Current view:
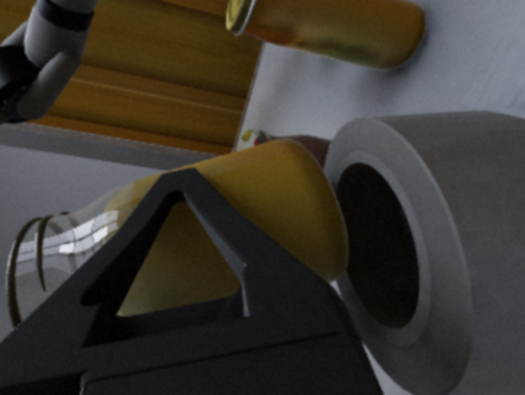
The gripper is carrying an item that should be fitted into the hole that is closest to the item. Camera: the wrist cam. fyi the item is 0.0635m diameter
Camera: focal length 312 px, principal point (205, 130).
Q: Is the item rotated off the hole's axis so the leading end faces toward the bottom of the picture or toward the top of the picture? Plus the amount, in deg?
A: 12 degrees up
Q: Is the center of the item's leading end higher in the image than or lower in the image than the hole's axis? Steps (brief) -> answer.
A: Leading end at (315, 202), hole at (366, 239)
Gap along the axis ≈ 18.0 mm
Pushed straight in, it lands at (355, 199)
Its miss has a component of 40.1 px toward the top of the picture
Scale that way ≈ 2.43 px/mm
Offset = 40.1 / 2.43 = 16.5 mm
So: higher
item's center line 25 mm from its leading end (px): (262, 218)
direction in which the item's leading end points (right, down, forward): [0.96, -0.27, 0.05]
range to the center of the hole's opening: 15.5 cm
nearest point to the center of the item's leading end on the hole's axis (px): (324, 241)
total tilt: 13 degrees
